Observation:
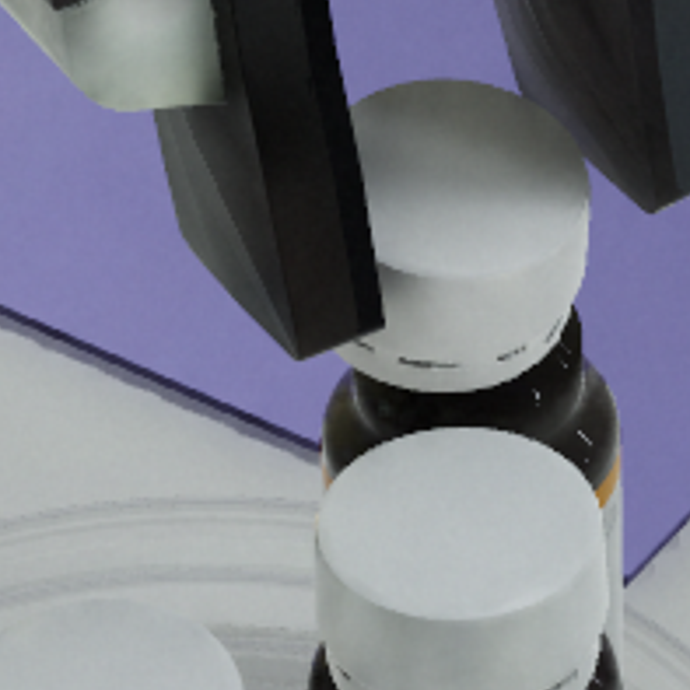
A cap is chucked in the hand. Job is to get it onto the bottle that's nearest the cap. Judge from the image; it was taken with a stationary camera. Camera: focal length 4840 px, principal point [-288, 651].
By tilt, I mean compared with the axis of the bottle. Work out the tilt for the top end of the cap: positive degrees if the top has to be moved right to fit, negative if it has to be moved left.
-6°
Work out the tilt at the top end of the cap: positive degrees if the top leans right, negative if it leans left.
+6°
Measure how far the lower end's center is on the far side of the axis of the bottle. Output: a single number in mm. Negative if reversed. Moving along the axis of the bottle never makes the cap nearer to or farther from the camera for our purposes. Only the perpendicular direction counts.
-3.5
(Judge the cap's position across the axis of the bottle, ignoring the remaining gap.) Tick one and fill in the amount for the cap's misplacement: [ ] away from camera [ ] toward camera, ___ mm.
Toward camera, 3.5 mm
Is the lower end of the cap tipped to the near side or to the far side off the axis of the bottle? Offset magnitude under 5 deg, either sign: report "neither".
Far side
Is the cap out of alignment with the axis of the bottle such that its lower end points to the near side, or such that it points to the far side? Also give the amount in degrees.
Far side, 8 deg
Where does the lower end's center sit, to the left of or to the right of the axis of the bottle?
Left
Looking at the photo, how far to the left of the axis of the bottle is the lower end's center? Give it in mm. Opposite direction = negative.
2.2
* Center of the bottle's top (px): [466, 335]
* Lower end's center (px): [437, 293]
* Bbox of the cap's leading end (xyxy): [304, 196, 570, 393]
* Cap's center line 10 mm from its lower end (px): [446, 206]
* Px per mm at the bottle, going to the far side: 8.3
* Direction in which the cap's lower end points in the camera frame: [0.04, 0.61, 0.79]
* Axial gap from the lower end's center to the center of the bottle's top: 7.5 mm
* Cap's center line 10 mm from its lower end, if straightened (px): [433, 195]
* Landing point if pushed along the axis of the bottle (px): [439, 365]
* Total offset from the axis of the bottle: 4.1 mm
